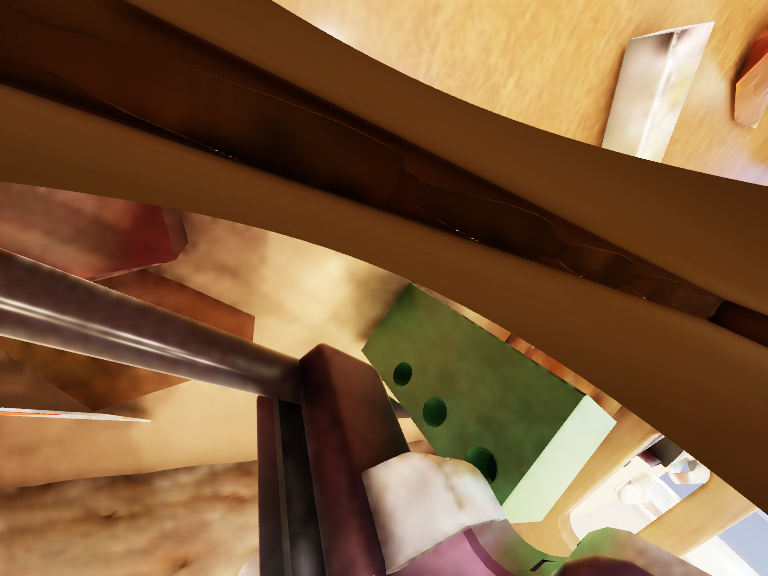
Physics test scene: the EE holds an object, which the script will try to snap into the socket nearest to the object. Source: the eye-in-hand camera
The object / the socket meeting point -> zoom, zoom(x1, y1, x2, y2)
zoom(370, 370, 470, 470)
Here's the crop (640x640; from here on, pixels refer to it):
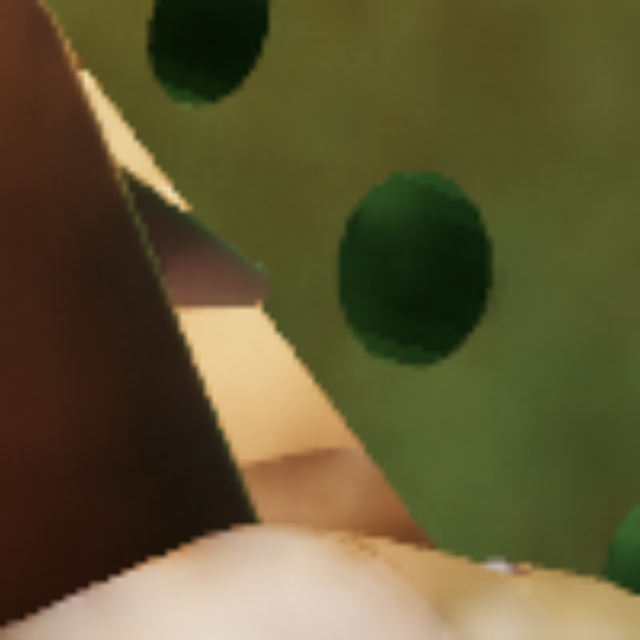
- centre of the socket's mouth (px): [411, 267]
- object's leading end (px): [253, 285]
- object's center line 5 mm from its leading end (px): [201, 269]
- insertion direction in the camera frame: [0.67, 0.45, 0.59]
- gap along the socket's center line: 9.0 mm
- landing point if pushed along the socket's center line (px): [356, 317]
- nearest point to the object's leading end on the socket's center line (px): [311, 231]

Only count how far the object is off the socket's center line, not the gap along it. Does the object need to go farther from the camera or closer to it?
Closer to the camera, by 2.7 mm.

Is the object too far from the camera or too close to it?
Too far from the camera, by 2.7 mm.

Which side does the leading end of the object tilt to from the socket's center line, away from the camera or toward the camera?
away

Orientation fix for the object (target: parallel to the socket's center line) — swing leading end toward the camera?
yes

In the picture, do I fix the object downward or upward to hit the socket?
Fix it upward in the picture.

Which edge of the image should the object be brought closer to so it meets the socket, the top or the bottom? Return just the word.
top
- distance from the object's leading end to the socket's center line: 4.3 mm
